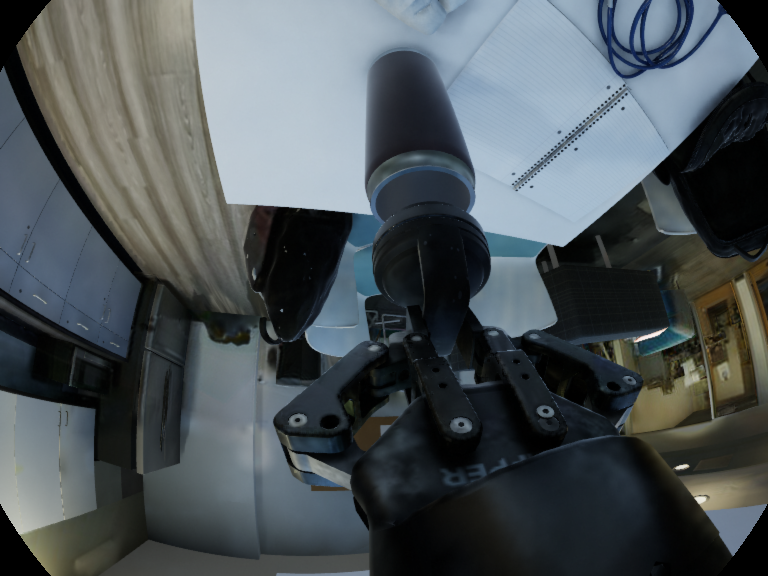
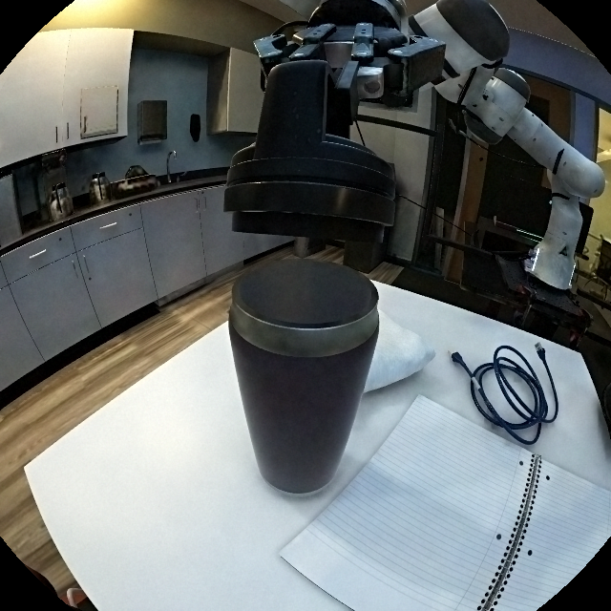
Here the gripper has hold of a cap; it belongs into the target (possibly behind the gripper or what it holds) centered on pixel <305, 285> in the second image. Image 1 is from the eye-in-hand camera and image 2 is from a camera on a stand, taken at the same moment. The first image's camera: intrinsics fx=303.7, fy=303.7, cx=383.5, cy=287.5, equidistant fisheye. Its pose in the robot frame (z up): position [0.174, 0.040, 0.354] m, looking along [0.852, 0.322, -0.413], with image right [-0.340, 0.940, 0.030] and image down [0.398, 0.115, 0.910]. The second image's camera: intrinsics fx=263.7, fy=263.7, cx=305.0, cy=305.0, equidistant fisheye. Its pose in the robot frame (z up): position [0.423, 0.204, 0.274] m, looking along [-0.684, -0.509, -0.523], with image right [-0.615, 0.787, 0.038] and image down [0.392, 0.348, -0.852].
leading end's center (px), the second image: (307, 234)
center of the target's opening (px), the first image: (423, 204)
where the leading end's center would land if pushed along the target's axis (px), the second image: (304, 289)
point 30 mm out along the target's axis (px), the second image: (308, 230)

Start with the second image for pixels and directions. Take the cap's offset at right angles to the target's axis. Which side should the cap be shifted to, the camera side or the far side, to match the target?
The far side, 5.5 mm.

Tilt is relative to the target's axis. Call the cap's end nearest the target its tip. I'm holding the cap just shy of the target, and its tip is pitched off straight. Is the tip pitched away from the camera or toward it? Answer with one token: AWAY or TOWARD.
TOWARD

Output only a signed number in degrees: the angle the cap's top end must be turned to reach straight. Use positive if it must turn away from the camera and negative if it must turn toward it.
-14.1

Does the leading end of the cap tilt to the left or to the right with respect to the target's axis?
left

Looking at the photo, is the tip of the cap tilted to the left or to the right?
To the left.
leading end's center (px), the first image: (428, 242)
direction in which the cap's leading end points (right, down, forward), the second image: [-0.08, 0.95, 0.30]
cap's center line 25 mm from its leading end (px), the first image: (432, 268)
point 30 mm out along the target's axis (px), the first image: (427, 238)
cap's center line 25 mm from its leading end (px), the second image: (311, 181)
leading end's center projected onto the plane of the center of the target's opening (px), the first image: (424, 209)
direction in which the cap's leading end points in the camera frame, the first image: [0.01, -0.78, 0.62]
